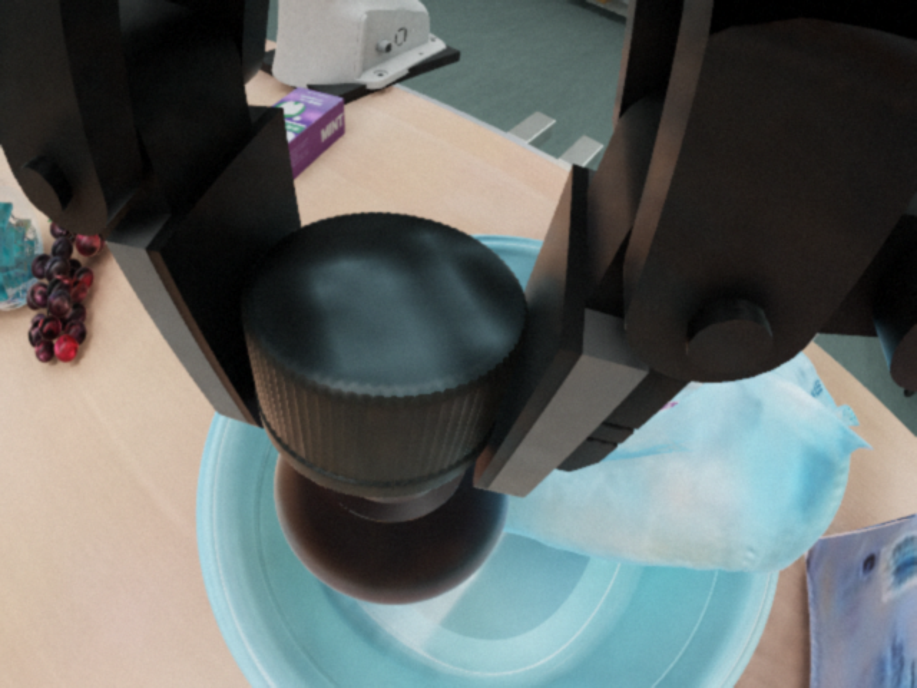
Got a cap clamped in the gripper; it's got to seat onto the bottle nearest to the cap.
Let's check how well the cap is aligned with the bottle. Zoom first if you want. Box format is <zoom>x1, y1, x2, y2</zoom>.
<zoom>140, 188, 640, 688</zoom>
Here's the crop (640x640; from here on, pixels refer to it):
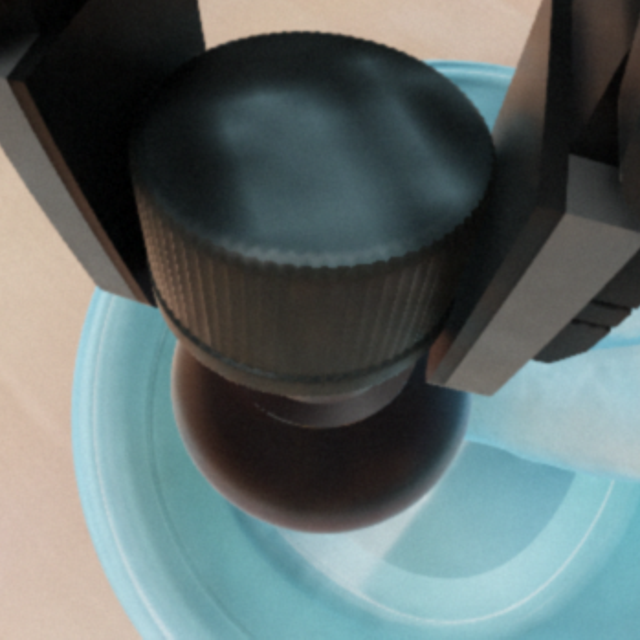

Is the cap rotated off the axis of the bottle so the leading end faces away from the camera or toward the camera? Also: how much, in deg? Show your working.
If it were straight, the cap would be seen about 25° from end-on
It's seen about 39° from end-on
Its rear end leans 39 - 25 = 14° away from the camera, so its leading end points toward the camera
=> Toward, 14°

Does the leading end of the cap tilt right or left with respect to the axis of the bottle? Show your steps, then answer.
Leading end at (305, 257)
10 mm back along its center line: (310, 186)
If it were straight, that would be at (303, 207)
The difference has a component of 7.0 px right
At about 11.55 px/mm, that's 7.0 / 11.55 = 0.6 mm
Its rear end leans asin(0.6 / 10) = 3° that way, so its leading end points left
=> Left

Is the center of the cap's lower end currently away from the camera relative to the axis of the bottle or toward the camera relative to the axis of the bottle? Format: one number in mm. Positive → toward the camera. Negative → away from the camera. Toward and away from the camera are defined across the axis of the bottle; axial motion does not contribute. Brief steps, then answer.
Leading end at (305, 257), bottle at (320, 326)
Gap along the axis ≈ 36.1 mm
Pushed straight on, it lands at (310, 357)
Its miss has a component of 30.4 px toward the camera
Scale that way ≈ 6.08 px/mm
Offset = 30.4 / 6.08 = 5.0 mm
=> 5.0
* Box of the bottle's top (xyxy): [219, 236, 421, 426]
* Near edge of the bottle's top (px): (324, 428)
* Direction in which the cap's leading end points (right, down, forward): [-0.17, 0.70, 0.70]
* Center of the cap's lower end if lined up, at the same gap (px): (321, 213)
